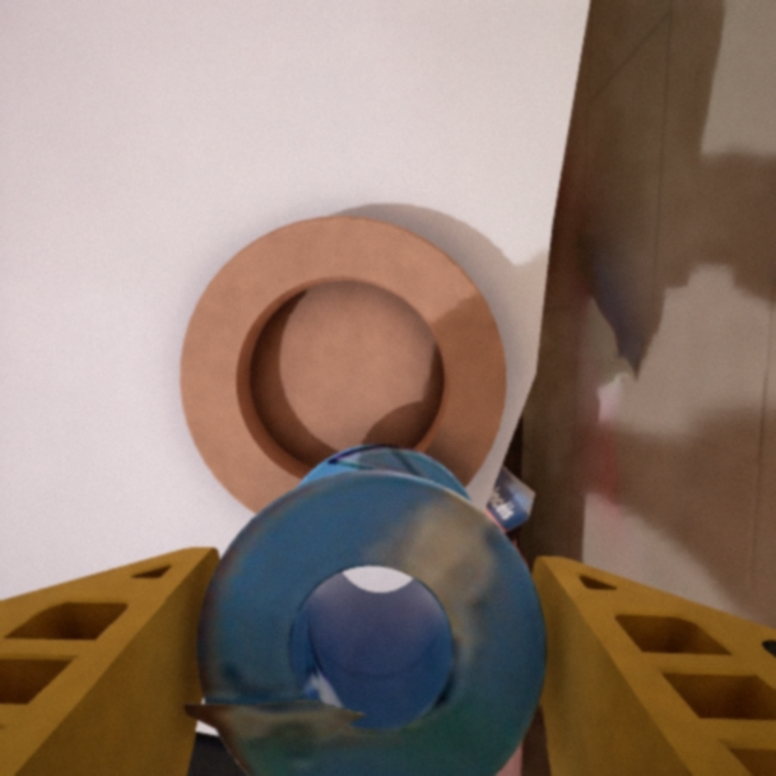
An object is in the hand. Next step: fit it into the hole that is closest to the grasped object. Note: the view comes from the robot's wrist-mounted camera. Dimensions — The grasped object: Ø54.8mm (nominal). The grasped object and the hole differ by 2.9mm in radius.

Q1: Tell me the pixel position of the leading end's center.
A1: (380, 545)
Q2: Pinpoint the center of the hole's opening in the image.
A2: (342, 385)
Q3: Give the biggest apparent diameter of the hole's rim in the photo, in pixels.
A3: 214
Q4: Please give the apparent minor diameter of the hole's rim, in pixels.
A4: 209
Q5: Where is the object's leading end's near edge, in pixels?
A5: (403, 446)
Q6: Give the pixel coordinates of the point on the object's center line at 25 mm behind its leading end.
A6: (377, 577)
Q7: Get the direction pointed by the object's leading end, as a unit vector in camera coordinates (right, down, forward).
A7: [0.01, 0.04, 1.00]
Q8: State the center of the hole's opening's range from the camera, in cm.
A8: 14.3 cm
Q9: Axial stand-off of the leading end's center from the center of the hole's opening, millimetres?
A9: Hard to tell from nearly end-on: about 3 to 18 mm. A look from the side would help.
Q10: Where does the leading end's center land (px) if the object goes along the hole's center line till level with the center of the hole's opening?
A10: (381, 527)
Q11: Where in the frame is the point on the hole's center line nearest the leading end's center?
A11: (337, 391)
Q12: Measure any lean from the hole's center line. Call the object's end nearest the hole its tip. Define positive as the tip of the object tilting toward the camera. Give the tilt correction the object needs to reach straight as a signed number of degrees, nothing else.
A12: 9
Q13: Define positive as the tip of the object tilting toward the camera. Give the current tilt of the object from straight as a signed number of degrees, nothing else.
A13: -9
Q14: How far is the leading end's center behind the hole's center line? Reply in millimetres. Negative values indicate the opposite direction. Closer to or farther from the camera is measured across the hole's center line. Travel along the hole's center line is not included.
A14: 38.4
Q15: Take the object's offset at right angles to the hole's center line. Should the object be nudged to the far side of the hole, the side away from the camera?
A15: No
